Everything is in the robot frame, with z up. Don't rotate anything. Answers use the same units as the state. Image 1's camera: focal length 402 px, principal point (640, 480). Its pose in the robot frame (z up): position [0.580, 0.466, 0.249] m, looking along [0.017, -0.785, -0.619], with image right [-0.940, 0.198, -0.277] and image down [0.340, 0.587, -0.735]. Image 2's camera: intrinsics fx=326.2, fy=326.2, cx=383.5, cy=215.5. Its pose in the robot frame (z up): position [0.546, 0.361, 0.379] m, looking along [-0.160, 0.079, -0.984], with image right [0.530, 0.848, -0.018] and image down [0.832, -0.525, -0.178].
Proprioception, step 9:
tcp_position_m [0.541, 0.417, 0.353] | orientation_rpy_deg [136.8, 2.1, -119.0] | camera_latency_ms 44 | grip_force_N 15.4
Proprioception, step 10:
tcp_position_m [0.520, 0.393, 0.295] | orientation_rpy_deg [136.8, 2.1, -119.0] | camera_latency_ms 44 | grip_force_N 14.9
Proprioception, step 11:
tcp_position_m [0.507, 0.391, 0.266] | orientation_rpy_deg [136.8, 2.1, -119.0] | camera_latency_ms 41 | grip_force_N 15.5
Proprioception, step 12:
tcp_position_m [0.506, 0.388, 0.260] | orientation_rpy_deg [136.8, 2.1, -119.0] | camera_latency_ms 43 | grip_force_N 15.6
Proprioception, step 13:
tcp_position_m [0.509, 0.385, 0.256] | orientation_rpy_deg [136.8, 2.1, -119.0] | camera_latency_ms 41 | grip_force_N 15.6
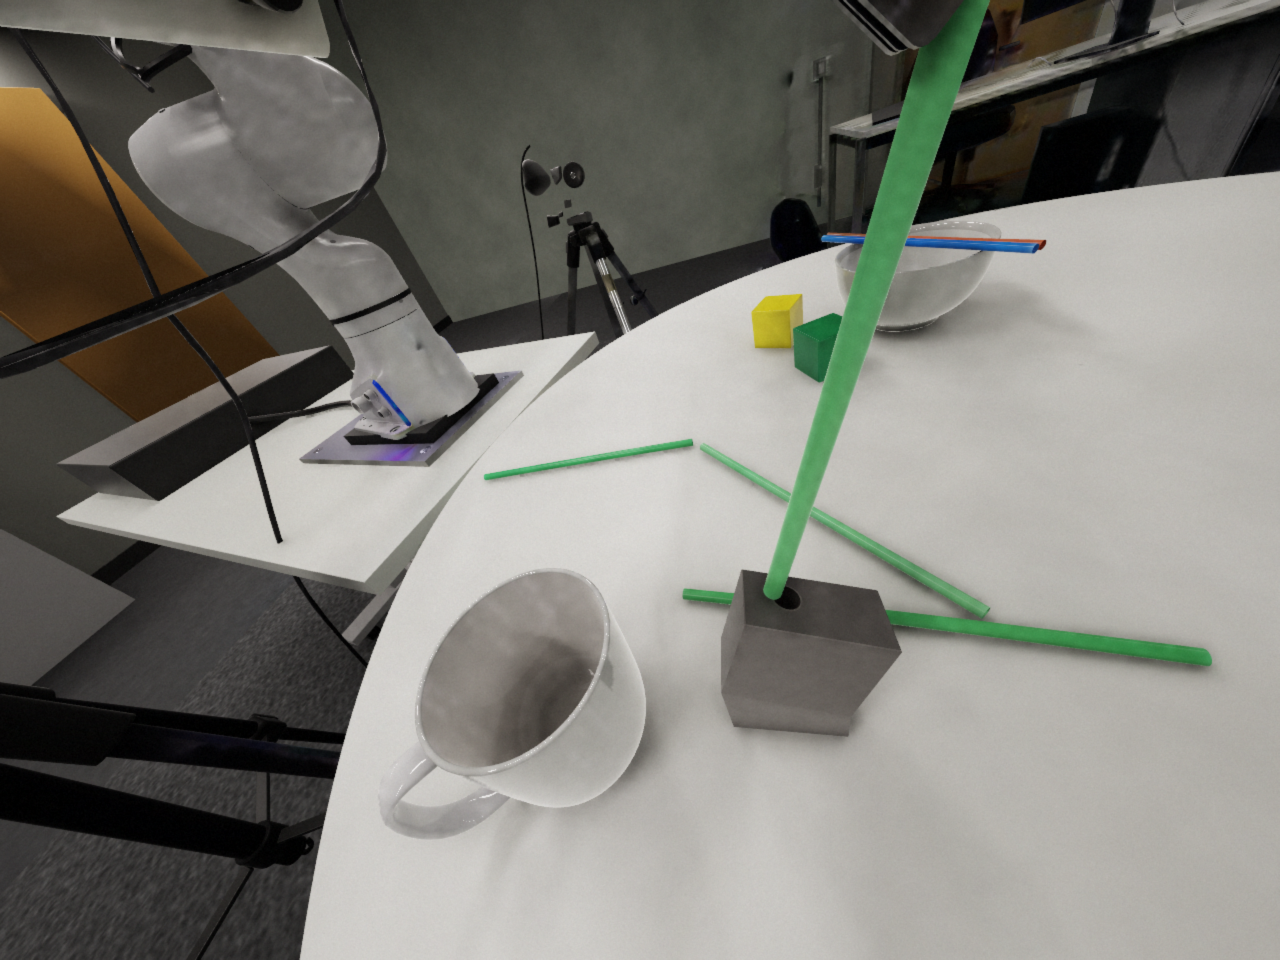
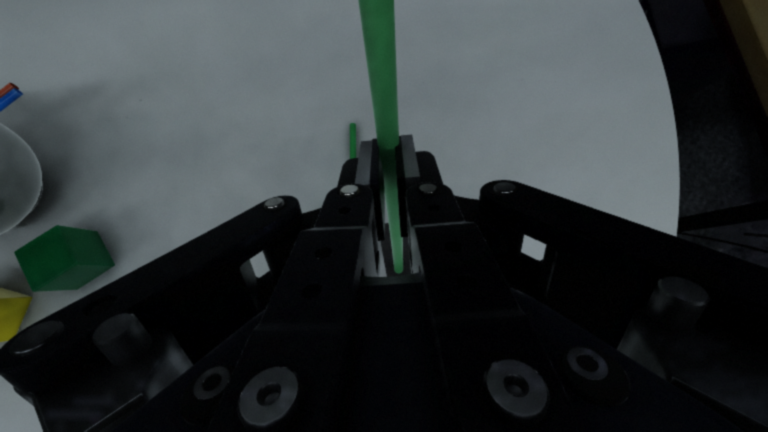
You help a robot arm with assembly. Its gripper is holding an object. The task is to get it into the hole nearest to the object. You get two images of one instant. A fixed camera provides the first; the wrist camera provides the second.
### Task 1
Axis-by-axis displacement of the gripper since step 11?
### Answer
[0.002, -0.006, -0.010]
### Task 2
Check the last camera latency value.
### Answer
41 ms
